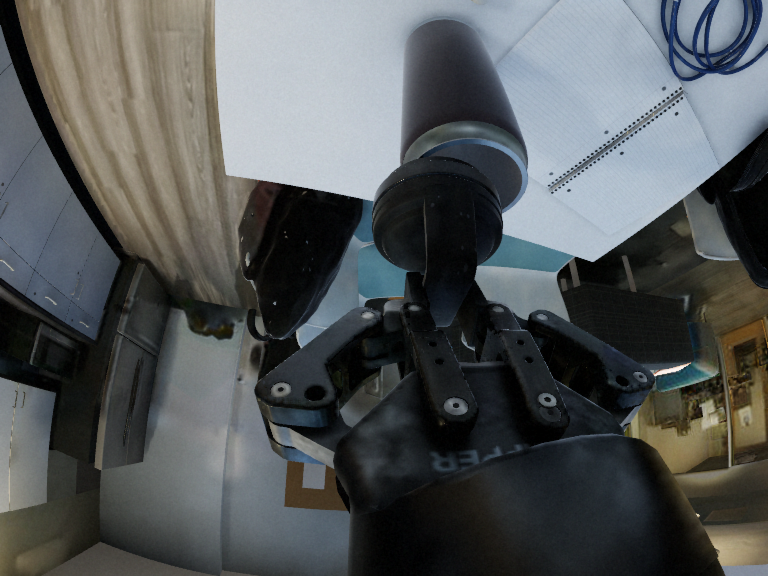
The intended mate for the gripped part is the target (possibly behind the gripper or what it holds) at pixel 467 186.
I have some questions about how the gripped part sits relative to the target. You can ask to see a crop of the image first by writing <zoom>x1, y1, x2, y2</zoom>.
<zoom>290, 90, 590, 390</zoom>
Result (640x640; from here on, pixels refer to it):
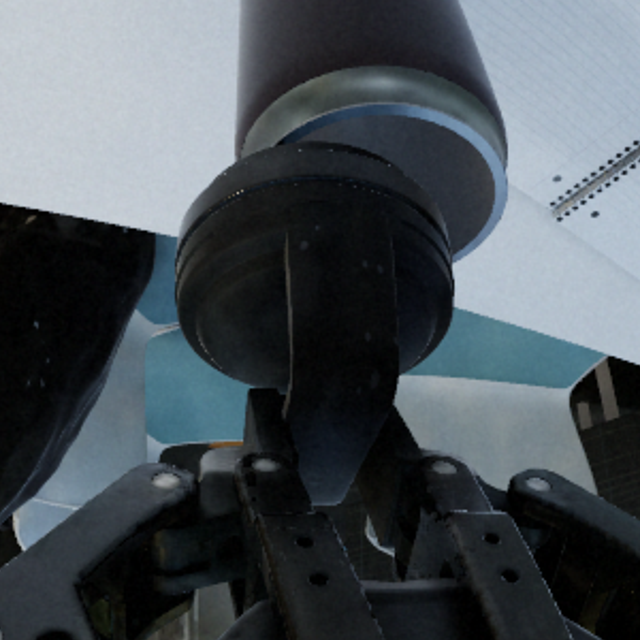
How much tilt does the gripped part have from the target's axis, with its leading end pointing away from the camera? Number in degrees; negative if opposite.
4
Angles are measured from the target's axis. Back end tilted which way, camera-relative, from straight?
Toward the camera.
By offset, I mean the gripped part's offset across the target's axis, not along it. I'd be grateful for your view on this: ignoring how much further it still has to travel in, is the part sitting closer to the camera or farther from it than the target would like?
farther
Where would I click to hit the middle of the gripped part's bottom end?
(311, 234)
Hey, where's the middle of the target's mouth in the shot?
(379, 205)
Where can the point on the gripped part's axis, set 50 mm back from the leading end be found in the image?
(318, 377)
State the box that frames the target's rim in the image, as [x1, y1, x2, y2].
[260, 114, 495, 276]
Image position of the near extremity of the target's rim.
(374, 113)
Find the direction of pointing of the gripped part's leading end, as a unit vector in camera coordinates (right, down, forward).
[0.06, -0.87, 0.48]
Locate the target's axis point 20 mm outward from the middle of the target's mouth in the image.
(385, 257)
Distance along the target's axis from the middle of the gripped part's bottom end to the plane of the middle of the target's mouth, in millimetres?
7.1 mm
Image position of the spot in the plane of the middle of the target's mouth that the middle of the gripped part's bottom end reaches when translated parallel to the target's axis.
(311, 216)
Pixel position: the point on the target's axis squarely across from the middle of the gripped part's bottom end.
(381, 223)
